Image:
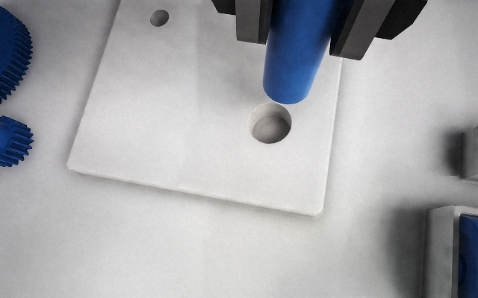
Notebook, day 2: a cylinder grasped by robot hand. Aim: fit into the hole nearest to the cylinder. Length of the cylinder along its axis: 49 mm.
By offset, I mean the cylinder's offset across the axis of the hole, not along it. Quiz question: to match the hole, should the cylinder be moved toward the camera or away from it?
Toward it

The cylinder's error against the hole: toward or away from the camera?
Away

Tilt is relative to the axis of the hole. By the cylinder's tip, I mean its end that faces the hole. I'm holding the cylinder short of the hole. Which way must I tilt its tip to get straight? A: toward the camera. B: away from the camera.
B

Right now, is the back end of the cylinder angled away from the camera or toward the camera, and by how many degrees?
Away from the camera, 4 degrees

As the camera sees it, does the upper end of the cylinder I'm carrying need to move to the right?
No

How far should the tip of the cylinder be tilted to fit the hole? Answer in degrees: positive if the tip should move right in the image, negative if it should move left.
+9°

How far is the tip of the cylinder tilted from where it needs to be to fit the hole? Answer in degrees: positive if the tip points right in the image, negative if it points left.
-9°

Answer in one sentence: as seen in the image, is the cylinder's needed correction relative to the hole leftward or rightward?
Its needed correction is leftward.

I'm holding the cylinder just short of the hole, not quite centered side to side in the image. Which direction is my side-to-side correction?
Leftward.
